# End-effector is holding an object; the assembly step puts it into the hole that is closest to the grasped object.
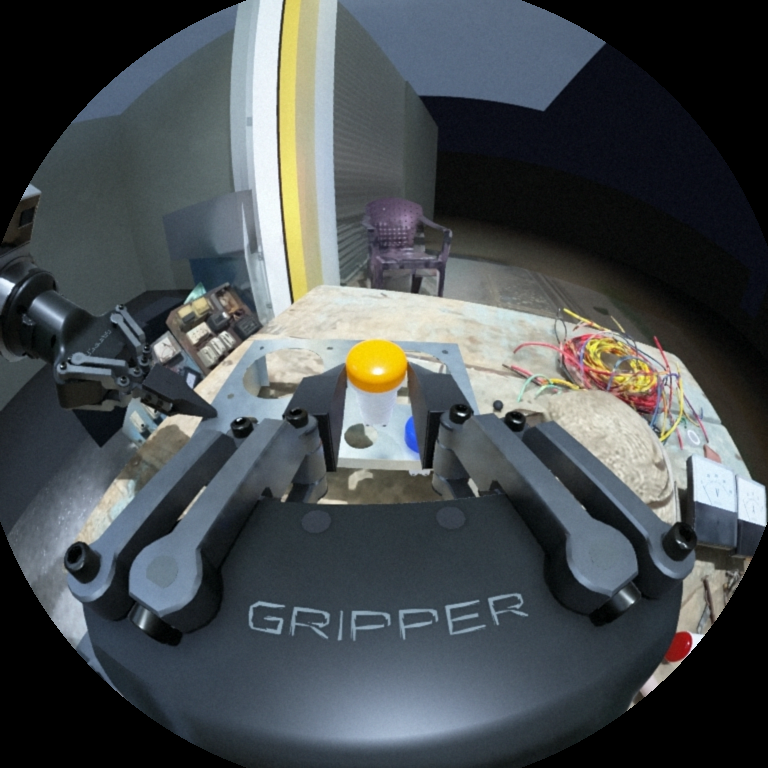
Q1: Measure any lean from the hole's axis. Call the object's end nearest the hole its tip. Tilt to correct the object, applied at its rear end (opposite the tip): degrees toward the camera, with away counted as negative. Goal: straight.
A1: -9.4°

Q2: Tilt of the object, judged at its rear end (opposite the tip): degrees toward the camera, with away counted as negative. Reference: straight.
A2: 9.4°

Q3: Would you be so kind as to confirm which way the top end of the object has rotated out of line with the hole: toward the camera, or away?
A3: Toward

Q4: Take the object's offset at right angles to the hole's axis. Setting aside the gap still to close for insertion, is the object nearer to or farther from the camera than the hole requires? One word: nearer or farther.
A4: nearer

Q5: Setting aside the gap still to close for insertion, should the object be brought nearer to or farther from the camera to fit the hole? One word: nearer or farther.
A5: farther

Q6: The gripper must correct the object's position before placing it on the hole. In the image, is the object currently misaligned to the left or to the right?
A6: To the right

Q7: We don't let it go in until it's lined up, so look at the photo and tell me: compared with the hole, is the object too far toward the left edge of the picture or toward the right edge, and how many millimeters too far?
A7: Toward the right edge, 9.6 mm
